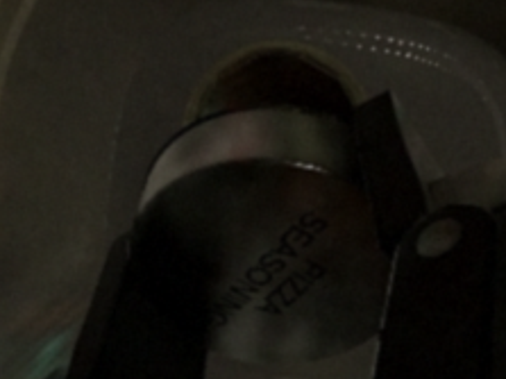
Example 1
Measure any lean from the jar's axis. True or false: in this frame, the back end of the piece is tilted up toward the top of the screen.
False
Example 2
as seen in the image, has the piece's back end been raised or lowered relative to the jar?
it's been lowered.
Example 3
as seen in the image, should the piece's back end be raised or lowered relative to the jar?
it should be raised.
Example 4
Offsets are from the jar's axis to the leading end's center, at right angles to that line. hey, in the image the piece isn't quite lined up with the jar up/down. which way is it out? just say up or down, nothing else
down
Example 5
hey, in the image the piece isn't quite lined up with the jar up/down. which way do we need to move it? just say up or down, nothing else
up
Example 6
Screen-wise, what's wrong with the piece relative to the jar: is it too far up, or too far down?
It's too far down on the screen.
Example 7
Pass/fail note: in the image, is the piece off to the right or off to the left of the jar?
Off to the left
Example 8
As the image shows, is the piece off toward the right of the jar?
No
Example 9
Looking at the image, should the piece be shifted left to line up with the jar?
No
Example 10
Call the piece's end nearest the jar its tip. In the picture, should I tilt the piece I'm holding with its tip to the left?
Yes
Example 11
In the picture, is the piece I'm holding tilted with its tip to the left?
No
